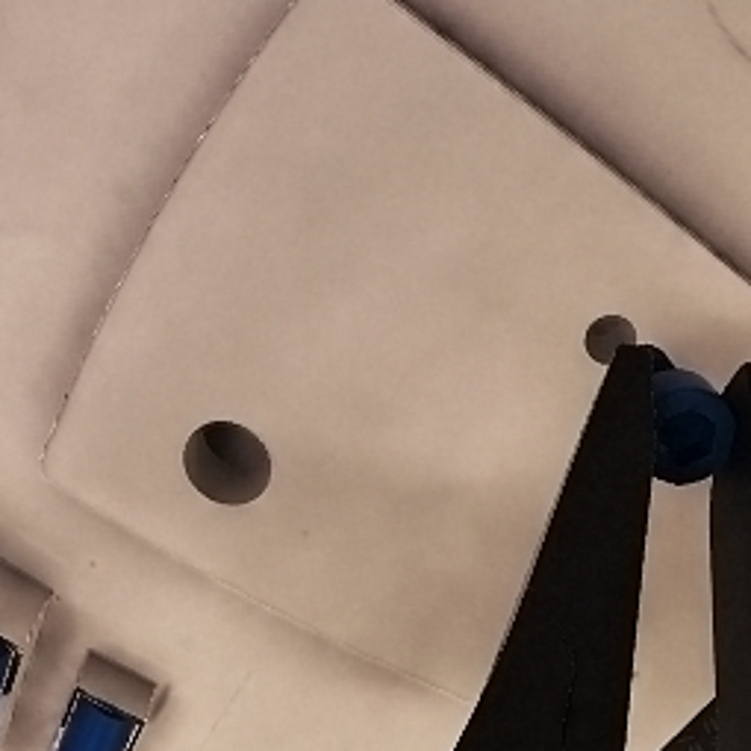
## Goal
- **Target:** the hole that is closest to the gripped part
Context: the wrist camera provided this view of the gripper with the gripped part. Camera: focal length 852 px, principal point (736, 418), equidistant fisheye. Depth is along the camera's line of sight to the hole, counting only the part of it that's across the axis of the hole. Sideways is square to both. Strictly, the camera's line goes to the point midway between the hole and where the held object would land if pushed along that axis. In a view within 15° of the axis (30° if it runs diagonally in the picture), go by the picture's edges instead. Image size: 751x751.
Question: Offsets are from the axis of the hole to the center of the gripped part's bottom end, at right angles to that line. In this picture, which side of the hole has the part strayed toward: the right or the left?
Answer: It has strayed toward the right.
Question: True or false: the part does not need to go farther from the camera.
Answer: False
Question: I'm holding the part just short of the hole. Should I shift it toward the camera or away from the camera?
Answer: I should shift it away from the camera.
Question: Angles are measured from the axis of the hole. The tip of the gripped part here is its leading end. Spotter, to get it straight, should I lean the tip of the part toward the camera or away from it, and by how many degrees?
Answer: Toward the camera, 5°
